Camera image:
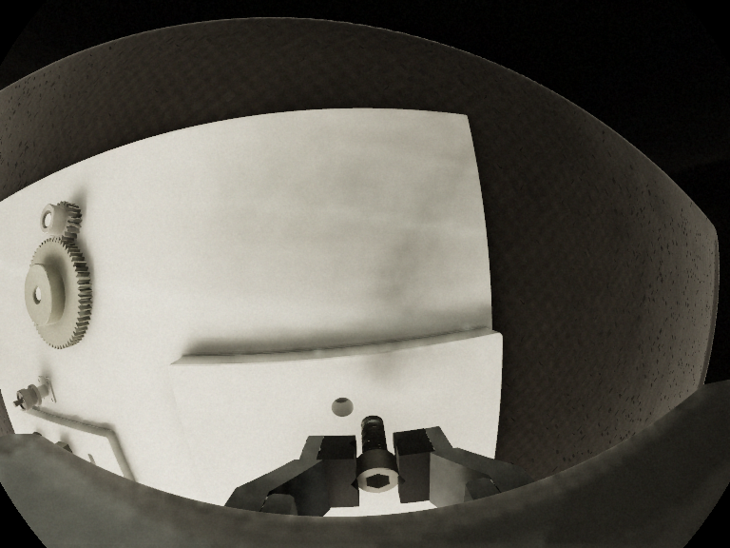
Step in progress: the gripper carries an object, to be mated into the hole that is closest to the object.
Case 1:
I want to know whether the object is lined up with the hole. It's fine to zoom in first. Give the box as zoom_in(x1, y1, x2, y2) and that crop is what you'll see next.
zoom_in(300, 380, 420, 500)
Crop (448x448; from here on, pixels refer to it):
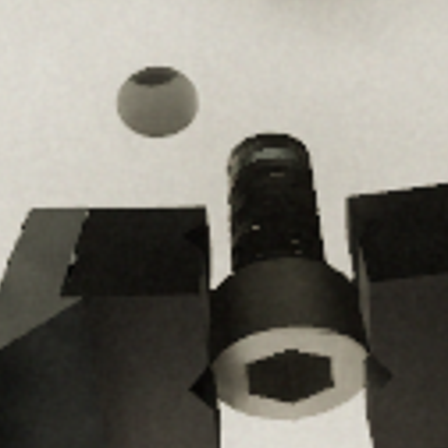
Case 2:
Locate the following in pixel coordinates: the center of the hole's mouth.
(158, 102)
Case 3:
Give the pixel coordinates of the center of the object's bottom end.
(268, 160)
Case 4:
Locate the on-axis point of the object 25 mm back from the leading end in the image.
(287, 347)
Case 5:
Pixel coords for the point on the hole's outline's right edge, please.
(198, 94)
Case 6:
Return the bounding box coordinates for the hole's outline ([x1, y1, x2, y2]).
[117, 67, 198, 137]
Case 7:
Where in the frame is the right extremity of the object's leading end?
(310, 153)
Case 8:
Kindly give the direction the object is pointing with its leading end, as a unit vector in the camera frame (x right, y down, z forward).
[-0.04, -0.18, 0.98]
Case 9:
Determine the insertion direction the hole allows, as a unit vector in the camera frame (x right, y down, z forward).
[-0.13, 0.00, 0.99]
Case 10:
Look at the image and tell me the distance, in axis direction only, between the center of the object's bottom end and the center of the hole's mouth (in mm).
16 mm
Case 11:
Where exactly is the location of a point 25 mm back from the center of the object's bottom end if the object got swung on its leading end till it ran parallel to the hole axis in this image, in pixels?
(318, 306)
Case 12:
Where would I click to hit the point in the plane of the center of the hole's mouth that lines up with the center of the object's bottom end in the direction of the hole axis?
(245, 91)
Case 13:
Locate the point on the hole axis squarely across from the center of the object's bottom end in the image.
(168, 173)
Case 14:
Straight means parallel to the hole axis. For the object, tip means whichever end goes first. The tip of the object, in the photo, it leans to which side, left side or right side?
right
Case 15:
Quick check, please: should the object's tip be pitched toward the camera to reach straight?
No
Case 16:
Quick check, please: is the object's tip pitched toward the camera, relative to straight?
Yes
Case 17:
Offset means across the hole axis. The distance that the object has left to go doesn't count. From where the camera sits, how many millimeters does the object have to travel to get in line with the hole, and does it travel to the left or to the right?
10 mm, to the left
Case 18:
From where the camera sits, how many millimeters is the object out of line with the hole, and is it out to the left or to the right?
10 mm, to the right
